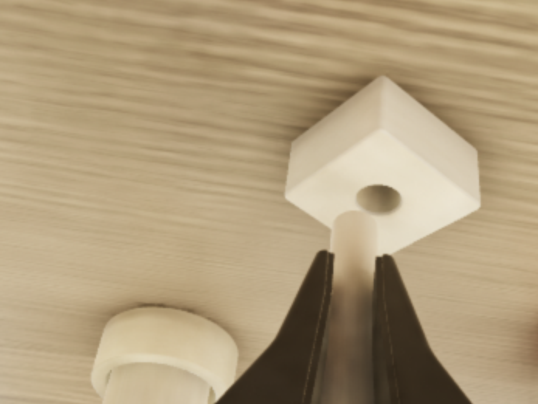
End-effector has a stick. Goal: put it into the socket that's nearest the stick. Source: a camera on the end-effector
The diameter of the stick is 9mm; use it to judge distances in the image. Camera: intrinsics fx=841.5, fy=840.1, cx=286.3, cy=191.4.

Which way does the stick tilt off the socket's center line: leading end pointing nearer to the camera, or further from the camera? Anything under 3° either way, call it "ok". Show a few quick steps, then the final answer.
Leading end at [354, 227]
30 mm back along its center line: [349, 341]
If it were straight, that would be at [345, 362]
The difference has a component of 17.4 px nearer to the camera
At about 3.06 px/mm, that's 17.4 / 3.06 = 5.7 mm
Its back end leans asin(5.7 / 30) = 11° that way, so its leading end points further from the camera
=> Further

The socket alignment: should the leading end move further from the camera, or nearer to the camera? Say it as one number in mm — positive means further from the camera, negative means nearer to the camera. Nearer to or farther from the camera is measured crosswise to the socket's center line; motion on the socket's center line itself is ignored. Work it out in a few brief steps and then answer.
Leading end at [354, 227], socket at [378, 201]
Gap along the axis ≈ 10.0 mm
Pushed straight in, it lands at [357, 189]
Its miss has a component of 11.4 px nearer to the camera
Scale that way ≈ 3.22 px/mm
Offset = 11.4 / 3.22 = 3.5 mm
=> +3.5

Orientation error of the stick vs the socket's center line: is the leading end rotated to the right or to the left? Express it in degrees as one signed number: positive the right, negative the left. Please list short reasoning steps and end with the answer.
Leading end at [354, 227]
30 mm back along its center line: [349, 341]
If it were straight, that would be at [345, 362]
The difference has a component of 3.1 px to the right
At about 5.91 px/mm, that's 3.1 / 5.91 = 0.5 mm
Its back end leans asin(0.5 / 30) = 1° that way, so its leading end points to the left
=> -1

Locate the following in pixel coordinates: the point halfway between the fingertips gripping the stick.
[355, 281]

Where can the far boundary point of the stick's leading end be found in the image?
[354, 244]

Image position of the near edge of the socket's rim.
[379, 186]

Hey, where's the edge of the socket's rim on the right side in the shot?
[401, 202]

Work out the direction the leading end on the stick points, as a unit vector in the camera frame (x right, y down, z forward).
[0.09, -0.61, 0.79]

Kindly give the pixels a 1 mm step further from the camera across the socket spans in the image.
3.2

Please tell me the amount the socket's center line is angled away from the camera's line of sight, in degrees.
49°

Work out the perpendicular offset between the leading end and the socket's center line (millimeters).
5.7 mm
